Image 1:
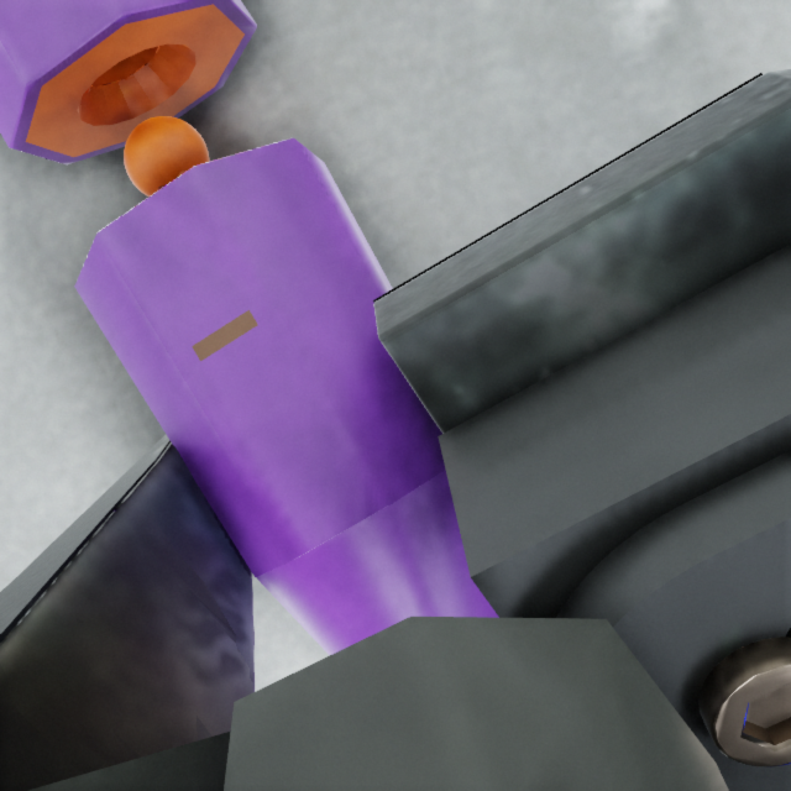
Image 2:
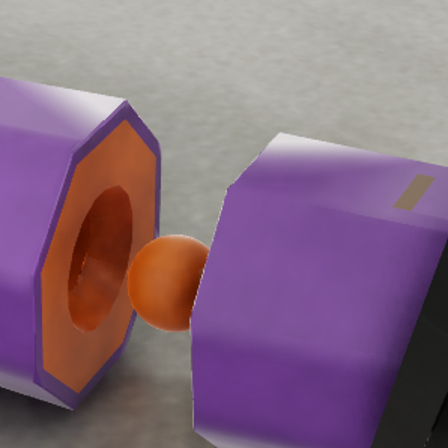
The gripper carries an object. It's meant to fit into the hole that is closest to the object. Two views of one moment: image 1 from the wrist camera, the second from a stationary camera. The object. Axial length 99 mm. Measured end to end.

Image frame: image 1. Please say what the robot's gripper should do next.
Swing the object's rear end 4 degrees away from the camera, pivoting on its leading end. Move the object 2 mm right. Then slide it straight in.
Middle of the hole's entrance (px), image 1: (137, 85)
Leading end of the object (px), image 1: (146, 124)
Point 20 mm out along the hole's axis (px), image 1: (217, 215)
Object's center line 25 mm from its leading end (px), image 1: (240, 285)
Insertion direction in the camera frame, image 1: [-0.52, -0.85, -0.02]
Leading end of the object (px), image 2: (132, 275)
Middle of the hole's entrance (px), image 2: (100, 258)
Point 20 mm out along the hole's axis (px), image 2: (259, 301)
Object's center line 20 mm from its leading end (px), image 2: (294, 307)
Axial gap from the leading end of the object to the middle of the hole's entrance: 5 mm
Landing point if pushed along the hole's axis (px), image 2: (94, 264)
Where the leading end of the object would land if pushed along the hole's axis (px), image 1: (127, 92)
